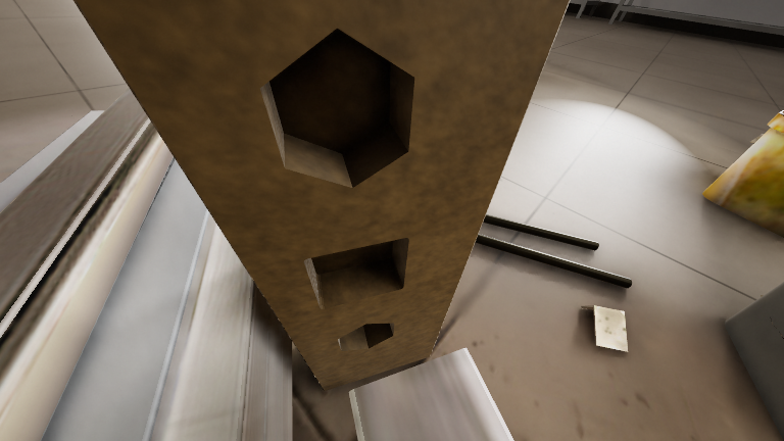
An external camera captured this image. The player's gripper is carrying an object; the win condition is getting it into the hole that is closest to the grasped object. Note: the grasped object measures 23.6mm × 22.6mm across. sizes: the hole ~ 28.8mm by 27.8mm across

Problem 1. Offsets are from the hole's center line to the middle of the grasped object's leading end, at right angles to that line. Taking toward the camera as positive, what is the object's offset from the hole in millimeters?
4 mm
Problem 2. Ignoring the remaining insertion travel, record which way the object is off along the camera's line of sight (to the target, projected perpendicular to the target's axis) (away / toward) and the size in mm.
Toward, 4 mm
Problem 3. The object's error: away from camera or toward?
Toward the camera.
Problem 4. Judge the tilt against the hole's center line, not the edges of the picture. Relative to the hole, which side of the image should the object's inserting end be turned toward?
Right
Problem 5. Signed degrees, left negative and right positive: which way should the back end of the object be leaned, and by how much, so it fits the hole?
-2°
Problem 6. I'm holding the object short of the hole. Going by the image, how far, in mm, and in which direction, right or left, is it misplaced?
4 mm, right
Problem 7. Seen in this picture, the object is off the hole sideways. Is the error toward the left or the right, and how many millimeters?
Toward the right, 4 mm
